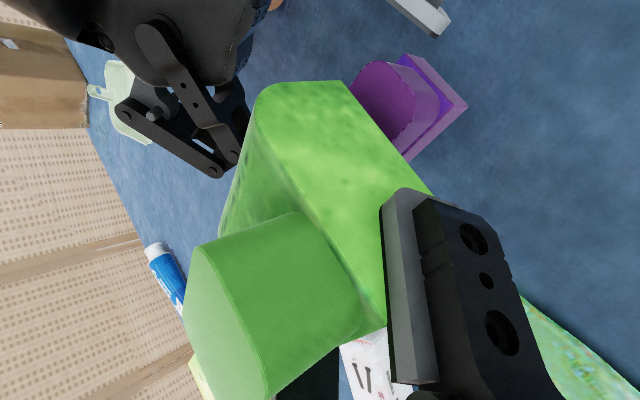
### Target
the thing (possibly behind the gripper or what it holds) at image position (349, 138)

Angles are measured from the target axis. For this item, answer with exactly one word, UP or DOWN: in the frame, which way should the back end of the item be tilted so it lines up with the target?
UP
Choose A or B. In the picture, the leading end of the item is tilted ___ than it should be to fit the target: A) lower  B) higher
B
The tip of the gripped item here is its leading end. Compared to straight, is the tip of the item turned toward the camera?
Yes
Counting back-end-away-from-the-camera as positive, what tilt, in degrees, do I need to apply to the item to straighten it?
-8.3 degrees
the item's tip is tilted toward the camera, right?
yes
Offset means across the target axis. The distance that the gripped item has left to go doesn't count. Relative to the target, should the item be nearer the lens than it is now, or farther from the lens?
Farther
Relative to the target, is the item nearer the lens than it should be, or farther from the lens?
Nearer
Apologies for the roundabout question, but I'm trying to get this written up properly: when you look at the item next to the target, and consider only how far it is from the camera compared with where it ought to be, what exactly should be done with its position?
Move it farther from the camera
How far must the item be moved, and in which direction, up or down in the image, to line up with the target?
27.7 mm up
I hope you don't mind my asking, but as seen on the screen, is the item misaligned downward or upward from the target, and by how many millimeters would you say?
Downward, 27.7 mm
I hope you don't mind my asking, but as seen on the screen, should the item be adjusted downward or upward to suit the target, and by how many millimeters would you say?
Upward, 27.7 mm
